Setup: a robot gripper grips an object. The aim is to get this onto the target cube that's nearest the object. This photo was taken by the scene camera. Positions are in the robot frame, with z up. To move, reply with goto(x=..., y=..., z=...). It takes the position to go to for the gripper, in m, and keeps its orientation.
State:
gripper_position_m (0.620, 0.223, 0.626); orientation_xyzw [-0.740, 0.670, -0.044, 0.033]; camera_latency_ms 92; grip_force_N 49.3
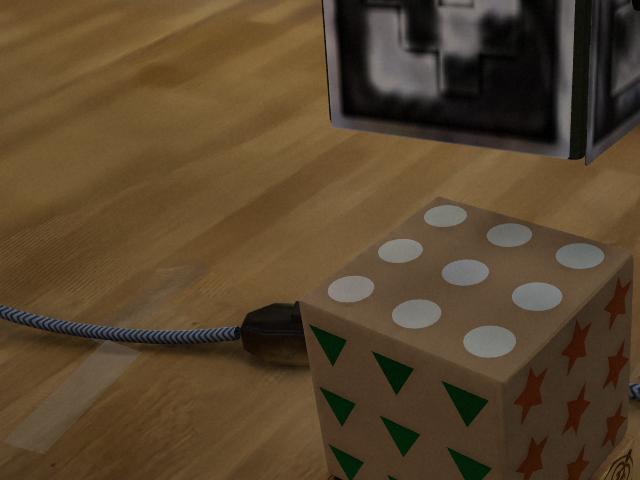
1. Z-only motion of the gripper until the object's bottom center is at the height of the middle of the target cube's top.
goto(x=0.620, y=0.223, z=0.590)

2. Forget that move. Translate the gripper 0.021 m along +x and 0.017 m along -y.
goto(x=0.641, y=0.206, z=0.626)
